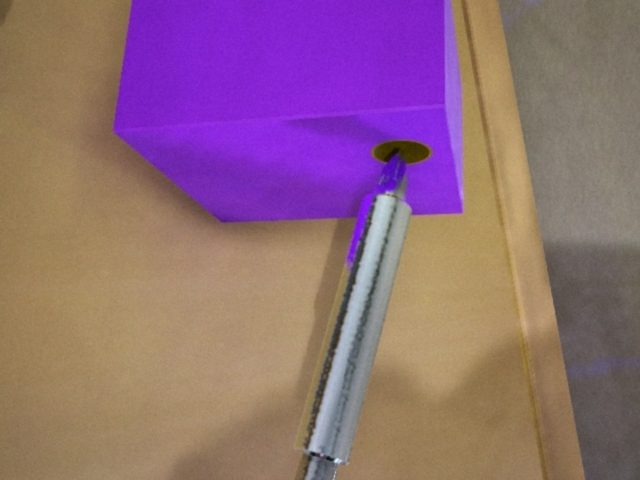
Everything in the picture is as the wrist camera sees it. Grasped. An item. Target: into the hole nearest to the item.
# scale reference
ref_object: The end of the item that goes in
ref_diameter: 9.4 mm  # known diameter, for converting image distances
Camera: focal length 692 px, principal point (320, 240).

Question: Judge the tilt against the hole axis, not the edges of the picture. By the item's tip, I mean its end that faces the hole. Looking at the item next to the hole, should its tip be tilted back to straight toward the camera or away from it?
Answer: Its tip should be tilted back toward the camera.
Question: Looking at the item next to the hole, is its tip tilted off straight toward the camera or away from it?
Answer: Its tip is tilted off away from the camera.
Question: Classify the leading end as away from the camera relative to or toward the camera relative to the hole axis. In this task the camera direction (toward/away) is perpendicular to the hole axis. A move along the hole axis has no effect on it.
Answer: Toward
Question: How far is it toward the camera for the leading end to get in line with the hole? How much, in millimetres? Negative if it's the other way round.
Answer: -3
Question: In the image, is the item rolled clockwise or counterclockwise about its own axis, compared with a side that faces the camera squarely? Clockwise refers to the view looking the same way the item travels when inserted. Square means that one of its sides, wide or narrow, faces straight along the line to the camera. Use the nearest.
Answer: Counterclockwise
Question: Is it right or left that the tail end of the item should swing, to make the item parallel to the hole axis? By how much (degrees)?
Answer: Right, 12°
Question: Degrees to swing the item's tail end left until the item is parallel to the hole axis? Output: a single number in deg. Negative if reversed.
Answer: -12
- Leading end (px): (401, 151)
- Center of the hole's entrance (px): (401, 152)
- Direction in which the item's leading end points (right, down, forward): [0.26, -0.91, 0.33]
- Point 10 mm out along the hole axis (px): (400, 200)
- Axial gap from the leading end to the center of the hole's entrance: 1 mm
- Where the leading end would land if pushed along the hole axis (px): (401, 145)
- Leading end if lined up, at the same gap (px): (401, 159)
